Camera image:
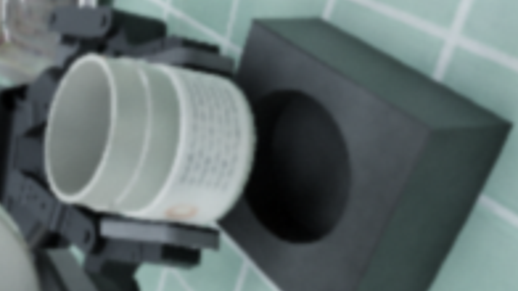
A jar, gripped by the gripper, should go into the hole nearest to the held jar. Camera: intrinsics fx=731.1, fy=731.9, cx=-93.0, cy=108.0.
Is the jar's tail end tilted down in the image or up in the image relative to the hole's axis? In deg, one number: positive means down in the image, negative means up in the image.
-13
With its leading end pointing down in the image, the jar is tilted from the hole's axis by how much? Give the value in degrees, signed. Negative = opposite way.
13
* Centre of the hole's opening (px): [288, 166]
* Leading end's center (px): [208, 152]
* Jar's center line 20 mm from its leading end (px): [152, 141]
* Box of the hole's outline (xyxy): [236, 88, 350, 244]
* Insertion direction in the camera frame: [0.97, -0.04, 0.22]
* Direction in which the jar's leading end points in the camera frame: [0.96, 0.18, 0.21]
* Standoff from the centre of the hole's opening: 30 mm
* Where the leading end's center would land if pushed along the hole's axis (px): [287, 147]
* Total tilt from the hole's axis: 13°
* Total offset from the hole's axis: 6 mm
